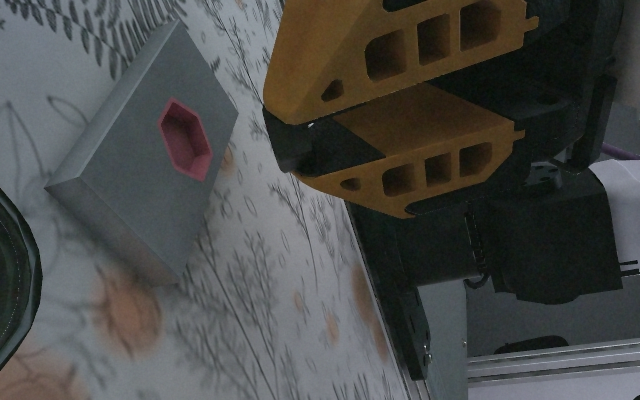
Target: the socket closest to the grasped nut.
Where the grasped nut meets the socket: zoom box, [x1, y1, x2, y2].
[30, 40, 360, 370]
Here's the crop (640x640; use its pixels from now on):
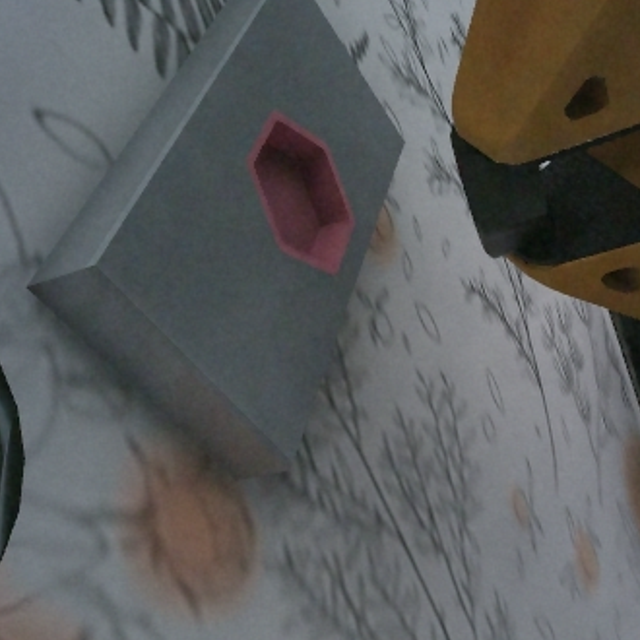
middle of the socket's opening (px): [305, 193]
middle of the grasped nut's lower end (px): [467, 193]
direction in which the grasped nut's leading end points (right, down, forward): [-0.96, 0.28, -0.02]
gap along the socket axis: 33.4 mm
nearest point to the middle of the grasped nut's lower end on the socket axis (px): [485, 135]
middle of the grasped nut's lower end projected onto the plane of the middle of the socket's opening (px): [273, 252]

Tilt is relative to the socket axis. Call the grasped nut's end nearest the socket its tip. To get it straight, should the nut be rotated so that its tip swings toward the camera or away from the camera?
Away from the camera

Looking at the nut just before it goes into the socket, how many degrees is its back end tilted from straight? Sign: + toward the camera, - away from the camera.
-20.9°

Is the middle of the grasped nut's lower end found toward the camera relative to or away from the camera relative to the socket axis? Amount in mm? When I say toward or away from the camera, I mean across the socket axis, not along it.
13.6 mm toward

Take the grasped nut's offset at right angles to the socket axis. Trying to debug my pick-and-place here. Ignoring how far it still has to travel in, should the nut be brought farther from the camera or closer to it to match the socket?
Farther

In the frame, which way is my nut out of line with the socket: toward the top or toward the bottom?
bottom

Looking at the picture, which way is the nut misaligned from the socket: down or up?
Down
